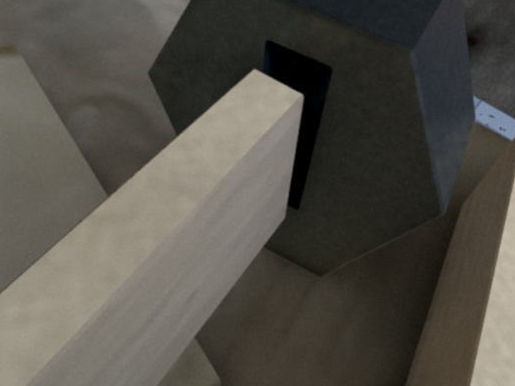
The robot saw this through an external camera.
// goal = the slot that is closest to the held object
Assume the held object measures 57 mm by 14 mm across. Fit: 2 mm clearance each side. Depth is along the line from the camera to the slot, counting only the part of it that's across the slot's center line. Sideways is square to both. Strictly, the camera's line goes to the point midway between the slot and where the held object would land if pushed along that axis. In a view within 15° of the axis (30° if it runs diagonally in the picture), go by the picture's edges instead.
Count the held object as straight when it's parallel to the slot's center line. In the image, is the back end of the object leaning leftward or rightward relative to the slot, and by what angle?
Leftward, 3°
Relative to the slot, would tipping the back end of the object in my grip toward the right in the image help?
Yes
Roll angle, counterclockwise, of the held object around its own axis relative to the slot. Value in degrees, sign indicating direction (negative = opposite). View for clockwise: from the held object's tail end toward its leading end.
0
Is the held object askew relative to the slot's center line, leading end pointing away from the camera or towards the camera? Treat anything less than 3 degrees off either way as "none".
towards
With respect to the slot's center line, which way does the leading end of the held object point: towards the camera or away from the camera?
towards
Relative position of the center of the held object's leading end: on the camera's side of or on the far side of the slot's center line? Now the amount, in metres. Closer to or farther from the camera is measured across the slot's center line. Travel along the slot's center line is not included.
0.000 m
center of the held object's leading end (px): (272, 155)
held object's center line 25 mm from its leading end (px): (214, 221)
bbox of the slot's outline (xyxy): [252, 38, 333, 210]
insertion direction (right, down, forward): [0.43, -0.64, 0.64]
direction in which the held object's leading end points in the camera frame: [0.52, -0.64, 0.57]
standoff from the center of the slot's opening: 0.007 m
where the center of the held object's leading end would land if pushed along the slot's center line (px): (285, 139)
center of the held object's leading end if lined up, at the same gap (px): (272, 155)
